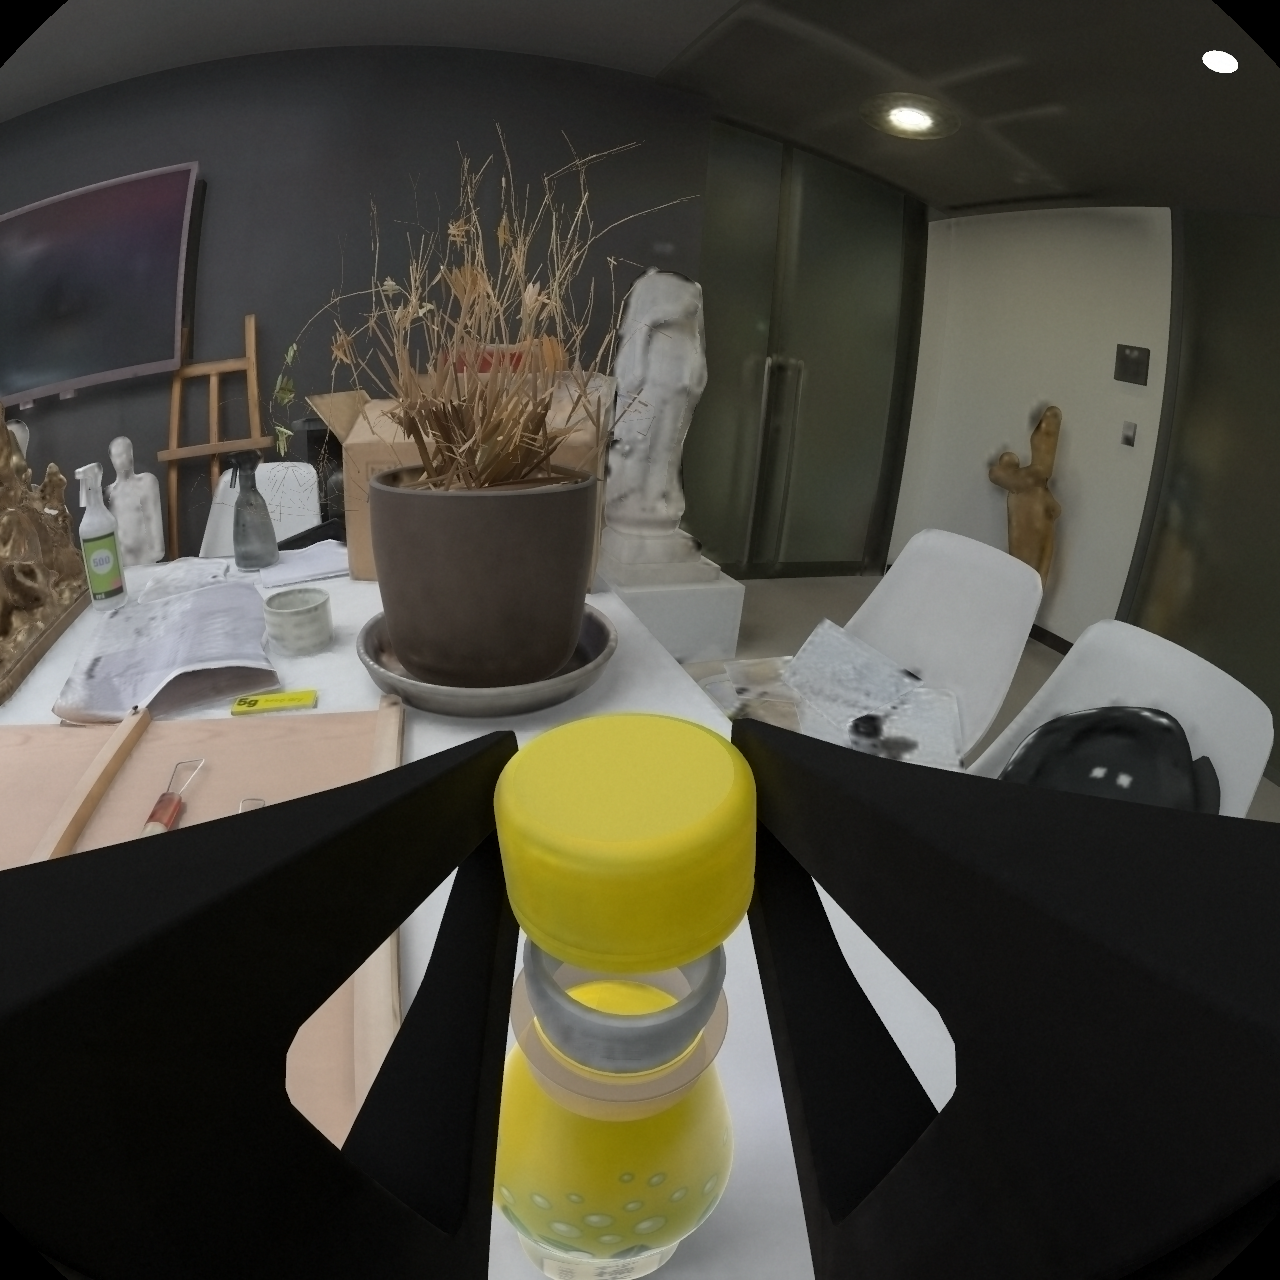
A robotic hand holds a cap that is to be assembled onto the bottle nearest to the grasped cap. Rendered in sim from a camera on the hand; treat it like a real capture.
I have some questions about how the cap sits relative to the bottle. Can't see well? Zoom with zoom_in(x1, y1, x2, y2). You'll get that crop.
zoom_in(380, 720, 830, 1170)
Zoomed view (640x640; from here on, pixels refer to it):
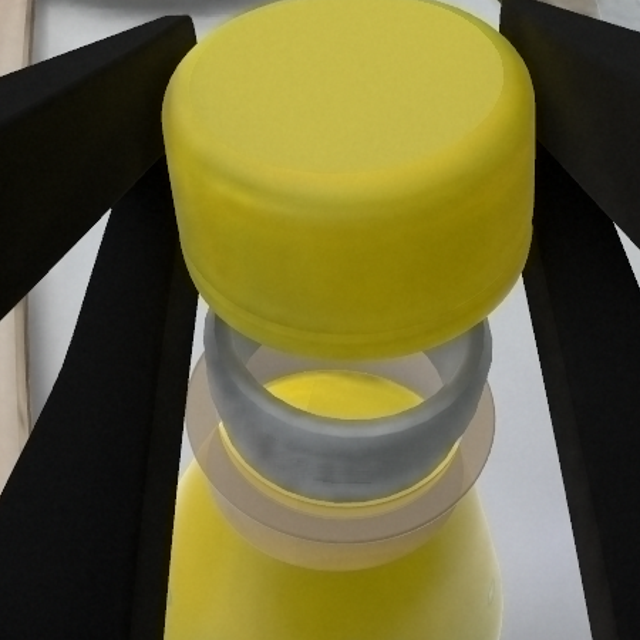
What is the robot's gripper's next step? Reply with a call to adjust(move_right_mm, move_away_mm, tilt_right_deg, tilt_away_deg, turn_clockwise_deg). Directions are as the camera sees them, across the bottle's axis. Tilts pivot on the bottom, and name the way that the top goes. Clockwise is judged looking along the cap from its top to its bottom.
adjust(0.2, -5.0, 7, -1, 0)
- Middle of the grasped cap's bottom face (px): [357, 230]
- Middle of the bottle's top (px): [350, 321]
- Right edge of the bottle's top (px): [490, 331]
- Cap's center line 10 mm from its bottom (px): [351, 147]
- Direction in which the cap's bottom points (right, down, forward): [0.04, 0.93, 0.37]
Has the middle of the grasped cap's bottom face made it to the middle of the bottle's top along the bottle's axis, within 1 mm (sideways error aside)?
No
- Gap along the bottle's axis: 7.3 mm
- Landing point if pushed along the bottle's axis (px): [351, 280]
